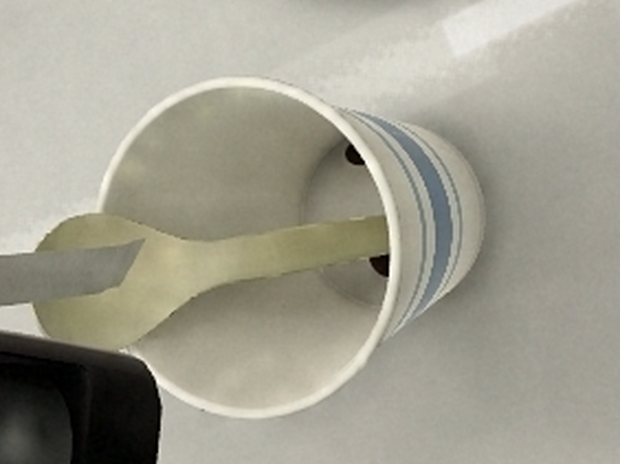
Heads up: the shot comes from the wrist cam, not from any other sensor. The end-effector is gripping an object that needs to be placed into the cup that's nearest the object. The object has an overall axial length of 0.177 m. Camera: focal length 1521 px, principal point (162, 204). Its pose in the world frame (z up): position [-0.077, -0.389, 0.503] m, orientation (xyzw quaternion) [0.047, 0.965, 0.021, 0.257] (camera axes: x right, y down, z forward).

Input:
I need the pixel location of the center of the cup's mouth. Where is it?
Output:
(237, 248)
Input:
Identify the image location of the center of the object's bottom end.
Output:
(132, 262)
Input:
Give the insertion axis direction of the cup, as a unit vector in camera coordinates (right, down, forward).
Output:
[0.49, -0.06, 0.87]
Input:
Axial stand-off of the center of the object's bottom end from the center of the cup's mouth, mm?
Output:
66.0 mm
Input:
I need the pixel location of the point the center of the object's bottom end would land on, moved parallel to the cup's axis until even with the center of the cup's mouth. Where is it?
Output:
(264, 237)
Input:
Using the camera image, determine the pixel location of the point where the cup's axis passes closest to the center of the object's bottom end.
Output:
(102, 275)
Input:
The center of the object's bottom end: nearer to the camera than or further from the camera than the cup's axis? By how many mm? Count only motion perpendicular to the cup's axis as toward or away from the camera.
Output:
8.2 mm nearer
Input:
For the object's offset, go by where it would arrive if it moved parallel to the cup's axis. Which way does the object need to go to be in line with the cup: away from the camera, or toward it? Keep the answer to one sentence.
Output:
It needs to go away from the camera.
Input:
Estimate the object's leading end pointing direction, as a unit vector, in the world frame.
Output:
[0.00, 0.05, -1.00]
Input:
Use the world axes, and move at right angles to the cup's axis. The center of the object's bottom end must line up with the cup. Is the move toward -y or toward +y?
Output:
+y
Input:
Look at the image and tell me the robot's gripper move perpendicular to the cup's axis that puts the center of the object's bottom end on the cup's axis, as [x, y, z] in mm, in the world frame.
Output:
[8.0, 2.3, 0.0]
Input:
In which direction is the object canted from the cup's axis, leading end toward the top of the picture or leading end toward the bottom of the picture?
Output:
down
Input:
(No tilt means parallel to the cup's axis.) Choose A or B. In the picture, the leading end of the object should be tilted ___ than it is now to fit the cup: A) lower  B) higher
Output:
B
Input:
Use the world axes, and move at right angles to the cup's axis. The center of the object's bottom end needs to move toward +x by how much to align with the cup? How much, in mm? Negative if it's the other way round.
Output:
+8.0
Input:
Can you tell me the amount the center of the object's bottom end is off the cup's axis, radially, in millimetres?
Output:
8.3
